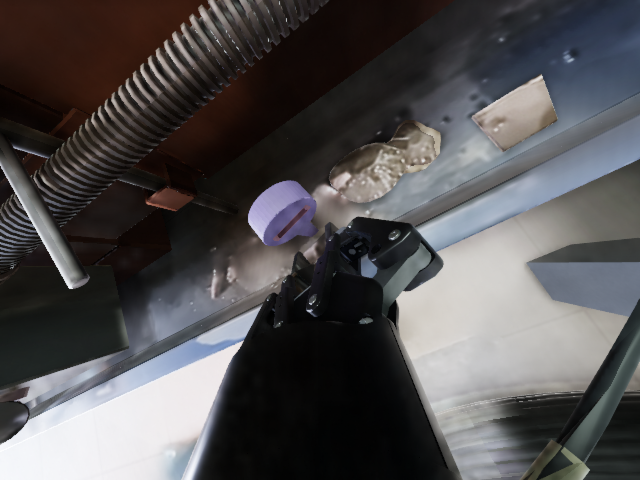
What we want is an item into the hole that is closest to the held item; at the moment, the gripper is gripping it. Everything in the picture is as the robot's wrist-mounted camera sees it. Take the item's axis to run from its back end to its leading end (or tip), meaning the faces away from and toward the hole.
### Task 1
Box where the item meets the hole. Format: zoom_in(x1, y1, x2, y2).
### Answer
zoom_in(240, 180, 340, 280)
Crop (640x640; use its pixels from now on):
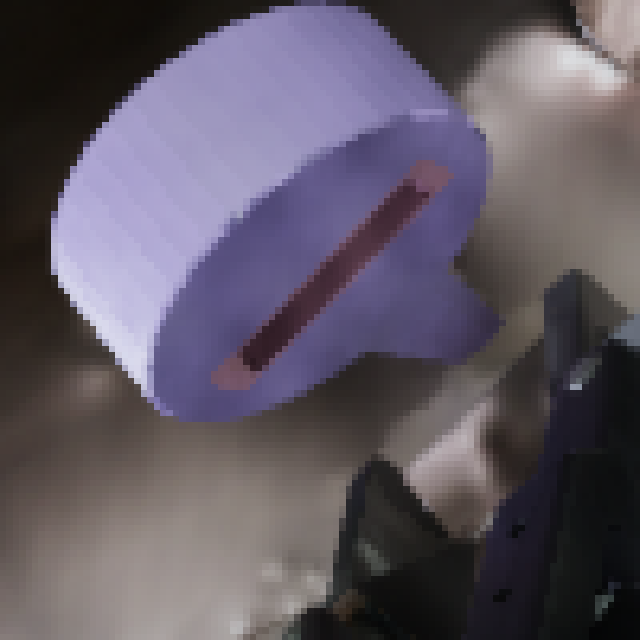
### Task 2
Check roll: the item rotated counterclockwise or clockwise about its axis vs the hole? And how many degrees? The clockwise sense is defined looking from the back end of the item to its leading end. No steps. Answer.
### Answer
counterclockwise, 9 degrees
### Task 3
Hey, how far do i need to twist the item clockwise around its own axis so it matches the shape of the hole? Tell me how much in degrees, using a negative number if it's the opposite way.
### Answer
9
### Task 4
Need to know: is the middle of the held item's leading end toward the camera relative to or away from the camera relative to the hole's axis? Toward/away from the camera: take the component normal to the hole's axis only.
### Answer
away
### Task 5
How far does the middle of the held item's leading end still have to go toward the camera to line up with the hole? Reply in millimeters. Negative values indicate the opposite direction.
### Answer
15.0
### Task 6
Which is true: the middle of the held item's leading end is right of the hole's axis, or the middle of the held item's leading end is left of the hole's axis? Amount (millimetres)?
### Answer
right, 6.5 mm
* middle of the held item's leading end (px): [490, 396]
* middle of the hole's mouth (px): [330, 279]
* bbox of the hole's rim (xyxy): [224, 175, 434, 374]
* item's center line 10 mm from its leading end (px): [530, 445]
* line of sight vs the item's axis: 74 degrees
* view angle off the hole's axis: 65 degrees
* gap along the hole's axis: 25.3 mm
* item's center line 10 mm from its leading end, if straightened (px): [532, 443]
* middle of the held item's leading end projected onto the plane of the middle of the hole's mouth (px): [389, 282]
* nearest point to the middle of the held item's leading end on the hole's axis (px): [437, 401]
